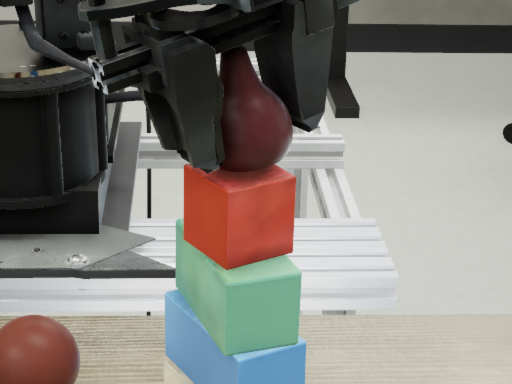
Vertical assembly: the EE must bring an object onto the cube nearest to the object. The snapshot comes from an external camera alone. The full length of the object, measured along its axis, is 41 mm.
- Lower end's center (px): [249, 154]
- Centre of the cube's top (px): [240, 170]
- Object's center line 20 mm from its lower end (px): [241, 102]
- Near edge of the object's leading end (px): [249, 172]
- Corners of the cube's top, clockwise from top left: [182, 164], [253, 150], [298, 176], [225, 191]
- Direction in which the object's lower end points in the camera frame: [0.13, 0.88, 0.46]
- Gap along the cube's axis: 5.2 mm
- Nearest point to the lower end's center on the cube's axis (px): [240, 156]
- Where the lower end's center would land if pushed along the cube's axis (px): [248, 168]
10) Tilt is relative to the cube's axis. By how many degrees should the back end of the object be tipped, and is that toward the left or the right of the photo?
9°, toward the right.
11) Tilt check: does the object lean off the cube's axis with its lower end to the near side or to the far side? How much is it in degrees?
6 degrees to the far side
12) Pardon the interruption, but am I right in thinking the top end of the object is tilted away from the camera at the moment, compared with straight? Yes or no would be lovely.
No
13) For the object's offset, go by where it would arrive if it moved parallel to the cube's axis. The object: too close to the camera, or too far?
Too far
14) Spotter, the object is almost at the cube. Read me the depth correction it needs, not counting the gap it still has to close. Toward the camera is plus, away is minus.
+2.1 mm
